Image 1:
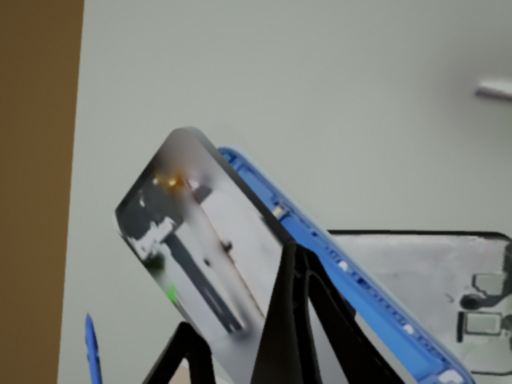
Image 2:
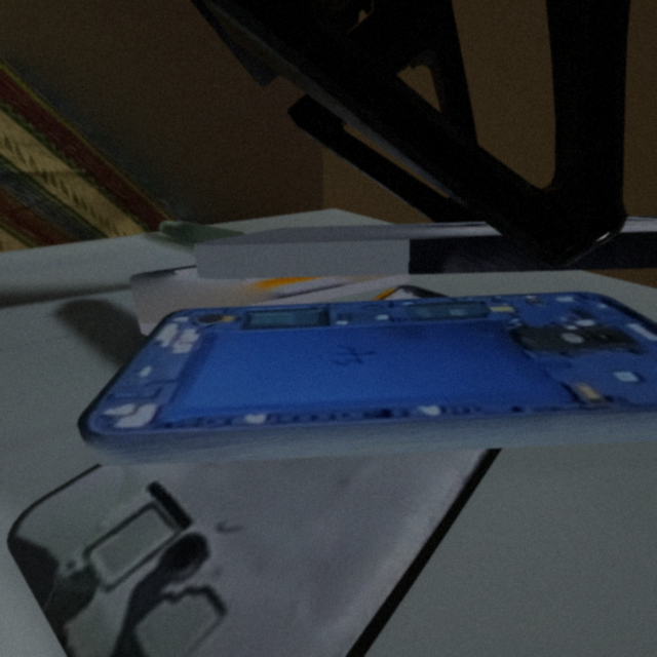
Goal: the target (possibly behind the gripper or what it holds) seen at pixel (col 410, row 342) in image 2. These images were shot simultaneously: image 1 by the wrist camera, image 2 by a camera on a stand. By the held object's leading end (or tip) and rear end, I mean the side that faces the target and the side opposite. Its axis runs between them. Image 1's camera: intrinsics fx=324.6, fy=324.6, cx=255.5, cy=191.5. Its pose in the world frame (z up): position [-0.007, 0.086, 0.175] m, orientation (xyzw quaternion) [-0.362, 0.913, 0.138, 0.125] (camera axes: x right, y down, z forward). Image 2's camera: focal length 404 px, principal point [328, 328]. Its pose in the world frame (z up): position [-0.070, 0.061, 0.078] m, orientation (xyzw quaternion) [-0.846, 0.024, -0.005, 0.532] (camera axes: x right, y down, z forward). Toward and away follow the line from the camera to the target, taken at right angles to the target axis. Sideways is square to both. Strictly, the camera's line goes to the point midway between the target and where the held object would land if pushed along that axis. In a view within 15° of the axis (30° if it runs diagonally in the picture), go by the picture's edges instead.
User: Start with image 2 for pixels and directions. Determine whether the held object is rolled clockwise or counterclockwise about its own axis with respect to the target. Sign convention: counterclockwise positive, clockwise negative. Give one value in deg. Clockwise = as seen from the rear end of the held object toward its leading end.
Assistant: -6
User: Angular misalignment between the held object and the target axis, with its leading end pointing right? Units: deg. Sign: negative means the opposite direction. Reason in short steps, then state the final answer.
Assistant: Leading end at [491, 251]
10 mm back along its center line: [494, 214]
If it were straight, that would be at [497, 215]
The difference has a component of 2.6 px left
At about 3.91 px/mm, that's 2.6 / 3.91 = 0.7 mm
Its rear end leans asin(0.7 / 10) = 4° that way, so its leading end points right
Answer: +4
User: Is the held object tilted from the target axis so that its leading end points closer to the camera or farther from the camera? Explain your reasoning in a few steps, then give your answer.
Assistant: If it were straight, the held object would be seen about 76° from end-on
It's seen about 84° from end-on
Its rear end leans 84 - 76 = 8° farther from the camera, so its leading end points closer to the camera
Answer: Closer
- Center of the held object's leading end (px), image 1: [249, 296]
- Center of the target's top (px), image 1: [292, 302]
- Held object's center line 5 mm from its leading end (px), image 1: [244, 302]
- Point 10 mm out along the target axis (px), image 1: [287, 311]
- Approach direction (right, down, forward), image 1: [0.33, -0.16, 0.93]
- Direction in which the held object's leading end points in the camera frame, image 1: [0.42, -0.28, 0.87]
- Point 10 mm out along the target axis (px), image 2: [412, 313]
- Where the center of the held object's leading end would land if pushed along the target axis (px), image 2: [476, 344]
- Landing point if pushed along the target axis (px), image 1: [268, 270]
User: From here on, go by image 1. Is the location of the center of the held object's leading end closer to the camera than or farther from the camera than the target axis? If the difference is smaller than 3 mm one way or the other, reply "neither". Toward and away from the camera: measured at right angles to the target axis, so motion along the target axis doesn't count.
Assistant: Closer
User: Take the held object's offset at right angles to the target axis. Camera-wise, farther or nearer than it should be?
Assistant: Nearer
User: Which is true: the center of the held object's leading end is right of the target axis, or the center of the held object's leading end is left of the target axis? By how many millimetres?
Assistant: 19.1 mm left
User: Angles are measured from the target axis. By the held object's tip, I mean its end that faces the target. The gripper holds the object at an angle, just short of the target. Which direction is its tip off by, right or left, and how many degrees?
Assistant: Right, 2 degrees
